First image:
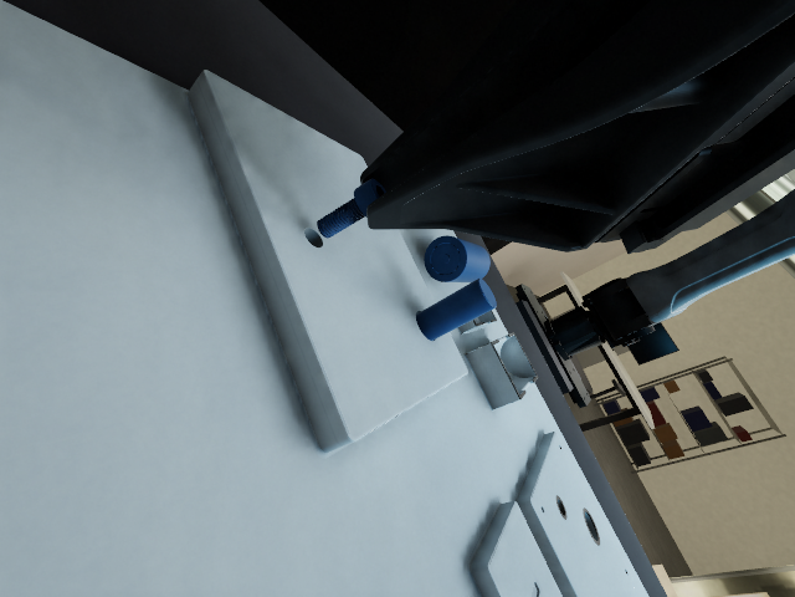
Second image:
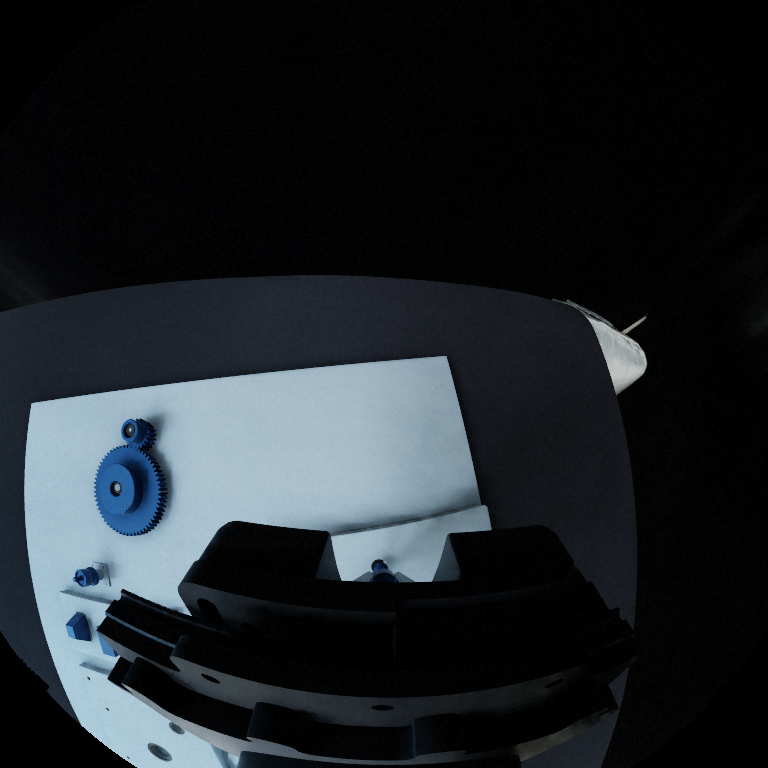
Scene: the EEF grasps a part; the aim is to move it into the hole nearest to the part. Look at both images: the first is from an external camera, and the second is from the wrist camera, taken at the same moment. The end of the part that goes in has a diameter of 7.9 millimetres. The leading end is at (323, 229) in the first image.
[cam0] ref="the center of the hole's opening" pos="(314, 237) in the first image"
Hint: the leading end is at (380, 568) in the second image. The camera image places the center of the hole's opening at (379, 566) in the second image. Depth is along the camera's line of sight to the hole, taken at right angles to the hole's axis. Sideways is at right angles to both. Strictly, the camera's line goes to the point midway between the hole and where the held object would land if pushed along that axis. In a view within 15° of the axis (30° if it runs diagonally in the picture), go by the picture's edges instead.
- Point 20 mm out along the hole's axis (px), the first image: (349, 207)
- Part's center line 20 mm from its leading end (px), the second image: (383, 579)
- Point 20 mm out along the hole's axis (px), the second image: (384, 573)
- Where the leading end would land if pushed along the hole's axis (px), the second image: (379, 566)
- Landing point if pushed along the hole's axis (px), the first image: (314, 237)

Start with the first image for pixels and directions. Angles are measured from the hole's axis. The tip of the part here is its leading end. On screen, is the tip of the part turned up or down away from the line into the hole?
up

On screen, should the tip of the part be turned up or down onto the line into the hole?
down
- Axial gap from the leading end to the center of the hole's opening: 5.5 mm
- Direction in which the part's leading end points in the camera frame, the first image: [-0.83, 0.38, 0.41]
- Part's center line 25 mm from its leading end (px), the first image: (375, 197)
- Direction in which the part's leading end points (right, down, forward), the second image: [-0.06, 0.29, 0.95]
